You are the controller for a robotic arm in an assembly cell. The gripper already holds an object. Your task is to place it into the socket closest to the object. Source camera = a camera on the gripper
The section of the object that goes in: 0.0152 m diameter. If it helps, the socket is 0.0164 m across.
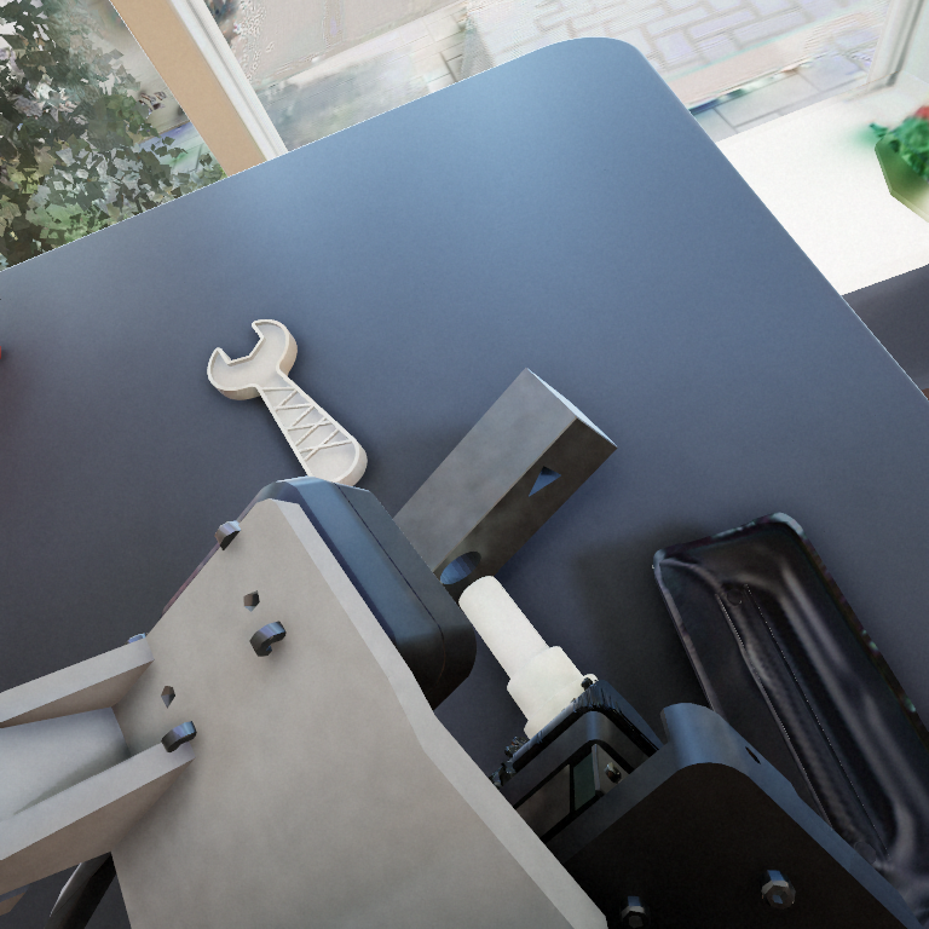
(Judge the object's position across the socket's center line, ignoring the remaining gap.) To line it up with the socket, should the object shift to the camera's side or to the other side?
the camera's side
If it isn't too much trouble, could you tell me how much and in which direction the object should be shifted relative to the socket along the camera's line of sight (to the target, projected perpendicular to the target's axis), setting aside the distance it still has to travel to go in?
2.0 mm toward the camera
